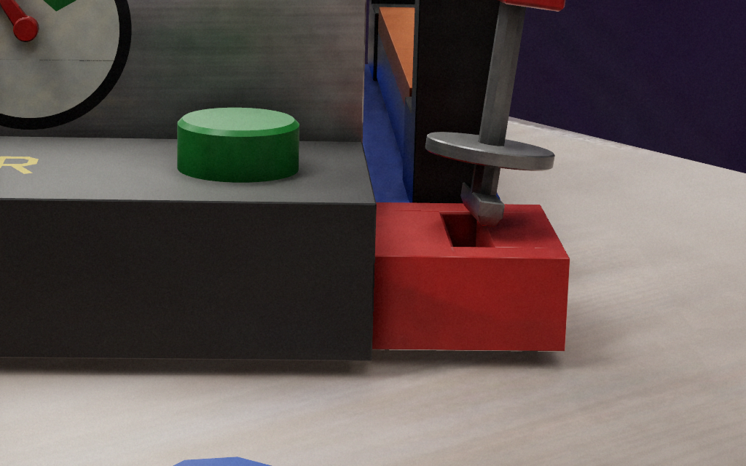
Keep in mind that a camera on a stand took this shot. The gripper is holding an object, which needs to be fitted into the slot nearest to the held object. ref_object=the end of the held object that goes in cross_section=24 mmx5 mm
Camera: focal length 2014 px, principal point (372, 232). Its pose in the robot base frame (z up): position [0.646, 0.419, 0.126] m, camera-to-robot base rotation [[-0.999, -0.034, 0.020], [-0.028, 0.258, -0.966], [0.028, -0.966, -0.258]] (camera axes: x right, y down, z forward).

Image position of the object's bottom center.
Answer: (479, 216)

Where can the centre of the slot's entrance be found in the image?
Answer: (466, 228)

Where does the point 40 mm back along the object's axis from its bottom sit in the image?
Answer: (510, 20)

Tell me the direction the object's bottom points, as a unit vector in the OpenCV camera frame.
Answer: [-0.15, 0.98, 0.17]

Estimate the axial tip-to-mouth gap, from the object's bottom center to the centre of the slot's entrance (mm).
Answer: 2.1 mm

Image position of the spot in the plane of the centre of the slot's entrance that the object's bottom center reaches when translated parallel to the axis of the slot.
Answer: (479, 226)

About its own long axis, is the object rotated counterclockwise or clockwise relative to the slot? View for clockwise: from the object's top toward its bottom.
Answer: Counterclockwise

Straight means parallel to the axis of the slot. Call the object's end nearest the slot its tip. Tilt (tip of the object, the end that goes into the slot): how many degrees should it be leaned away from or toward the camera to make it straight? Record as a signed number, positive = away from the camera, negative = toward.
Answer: 6°

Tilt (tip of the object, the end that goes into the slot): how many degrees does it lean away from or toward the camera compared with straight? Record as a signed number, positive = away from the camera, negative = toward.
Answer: -6°

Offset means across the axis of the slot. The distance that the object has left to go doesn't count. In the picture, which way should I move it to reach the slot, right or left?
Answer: left

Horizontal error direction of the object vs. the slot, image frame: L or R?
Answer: R

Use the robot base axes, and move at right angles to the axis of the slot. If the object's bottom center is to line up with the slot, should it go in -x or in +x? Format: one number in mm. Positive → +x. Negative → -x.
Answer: 2.6

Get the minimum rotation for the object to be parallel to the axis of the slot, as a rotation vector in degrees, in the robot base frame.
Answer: [-6, 7, 0]

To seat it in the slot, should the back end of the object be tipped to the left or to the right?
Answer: left

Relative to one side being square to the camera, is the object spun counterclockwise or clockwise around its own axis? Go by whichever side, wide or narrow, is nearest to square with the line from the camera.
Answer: Counterclockwise

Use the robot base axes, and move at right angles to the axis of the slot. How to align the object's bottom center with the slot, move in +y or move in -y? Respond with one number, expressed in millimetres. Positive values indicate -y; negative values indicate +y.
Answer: -2.0

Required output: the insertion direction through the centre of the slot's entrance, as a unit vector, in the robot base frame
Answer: [0.00, 0.00, -1.00]
